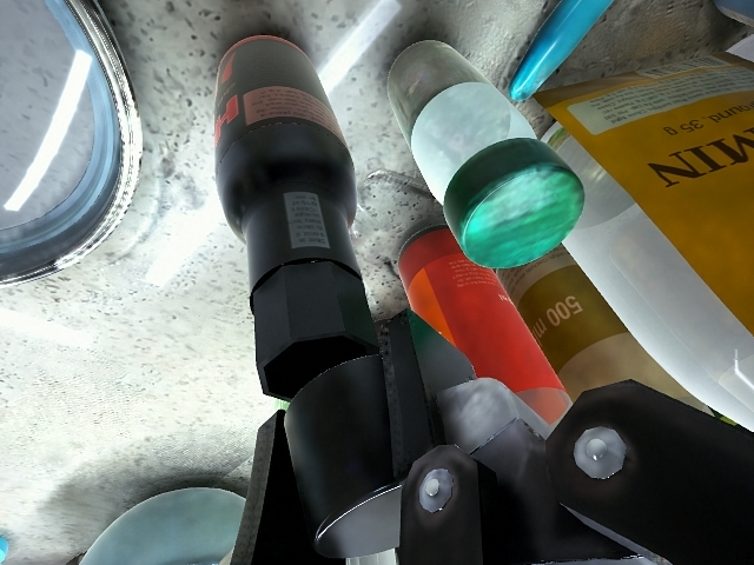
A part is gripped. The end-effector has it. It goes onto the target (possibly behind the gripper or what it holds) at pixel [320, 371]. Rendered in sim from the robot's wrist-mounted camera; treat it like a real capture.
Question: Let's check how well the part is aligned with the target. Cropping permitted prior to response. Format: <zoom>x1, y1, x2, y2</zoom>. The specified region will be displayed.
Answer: <zoom>210, 275, 500, 565</zoom>
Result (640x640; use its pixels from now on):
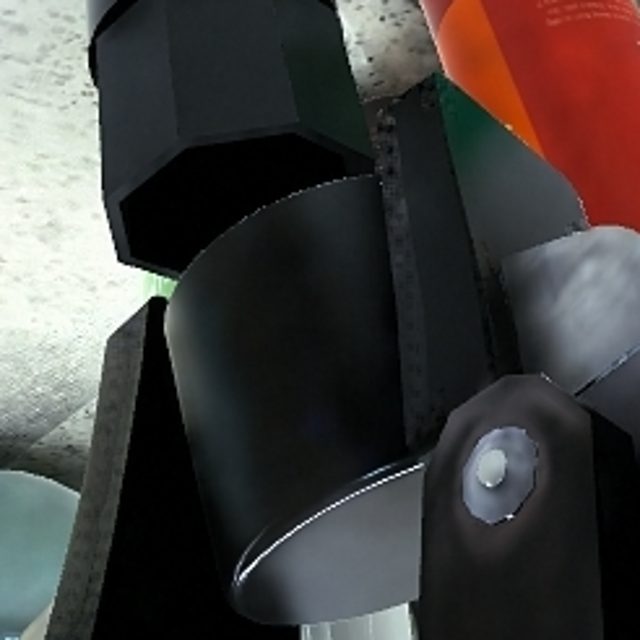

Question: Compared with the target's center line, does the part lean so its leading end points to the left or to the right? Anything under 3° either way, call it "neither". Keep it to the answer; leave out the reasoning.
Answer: left

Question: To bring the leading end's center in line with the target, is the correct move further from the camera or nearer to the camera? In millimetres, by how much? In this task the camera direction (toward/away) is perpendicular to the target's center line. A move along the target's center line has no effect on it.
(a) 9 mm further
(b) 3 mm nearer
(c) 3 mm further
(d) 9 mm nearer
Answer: b

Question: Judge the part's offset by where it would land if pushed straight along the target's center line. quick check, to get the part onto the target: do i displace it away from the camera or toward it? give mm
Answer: toward the camera, 3 mm
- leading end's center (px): [333, 284]
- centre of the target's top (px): [244, 212]
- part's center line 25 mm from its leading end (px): [416, 540]
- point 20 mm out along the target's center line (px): [274, 399]
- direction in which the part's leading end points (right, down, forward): [-0.30, -0.66, 0.69]
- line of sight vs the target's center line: 57°
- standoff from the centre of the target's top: 9 mm
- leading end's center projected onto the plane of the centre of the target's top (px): [317, 212]
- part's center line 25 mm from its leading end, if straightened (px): [390, 551]
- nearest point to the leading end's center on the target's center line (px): [256, 286]
